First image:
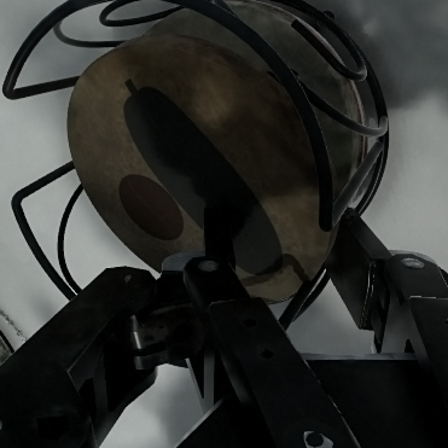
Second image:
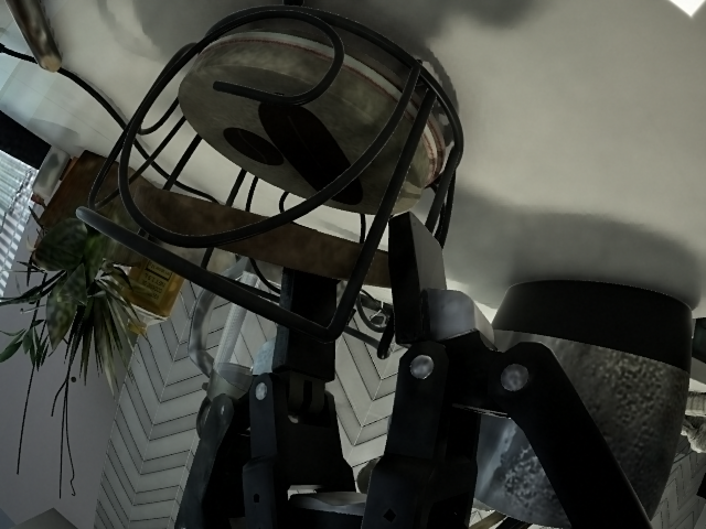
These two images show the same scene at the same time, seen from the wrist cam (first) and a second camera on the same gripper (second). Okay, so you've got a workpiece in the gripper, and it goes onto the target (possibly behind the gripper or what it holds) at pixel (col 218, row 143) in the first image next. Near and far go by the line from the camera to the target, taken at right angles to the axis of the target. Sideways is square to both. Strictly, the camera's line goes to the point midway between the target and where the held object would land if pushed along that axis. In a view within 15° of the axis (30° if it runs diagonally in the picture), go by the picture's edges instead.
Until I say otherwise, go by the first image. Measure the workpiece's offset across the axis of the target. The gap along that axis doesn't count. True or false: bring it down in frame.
False
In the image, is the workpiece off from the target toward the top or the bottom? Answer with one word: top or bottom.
bottom
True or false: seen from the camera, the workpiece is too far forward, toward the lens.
True
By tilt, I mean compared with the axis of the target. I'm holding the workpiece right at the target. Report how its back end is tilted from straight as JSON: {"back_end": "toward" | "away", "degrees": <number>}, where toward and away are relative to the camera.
{"back_end": "away", "degrees": 12}
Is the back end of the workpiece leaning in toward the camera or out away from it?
away
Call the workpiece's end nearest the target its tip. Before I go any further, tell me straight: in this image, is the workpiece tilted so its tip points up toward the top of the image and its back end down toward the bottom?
Yes
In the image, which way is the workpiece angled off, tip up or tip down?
Tip up
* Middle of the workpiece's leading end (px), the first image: x=197, y=177
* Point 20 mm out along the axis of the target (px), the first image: x=193, y=161
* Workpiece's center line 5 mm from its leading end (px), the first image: x=189, y=185
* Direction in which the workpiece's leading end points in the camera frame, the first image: [0.54, -0.58, 0.61]
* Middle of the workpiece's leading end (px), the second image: x=276, y=221
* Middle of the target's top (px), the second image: x=292, y=155
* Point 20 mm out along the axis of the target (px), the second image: x=270, y=202
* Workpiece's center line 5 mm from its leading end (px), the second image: x=272, y=234
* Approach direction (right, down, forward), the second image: [0.37, -0.92, 0.16]
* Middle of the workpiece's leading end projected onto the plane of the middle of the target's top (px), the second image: x=305, y=159
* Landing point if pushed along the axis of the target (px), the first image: x=228, y=153
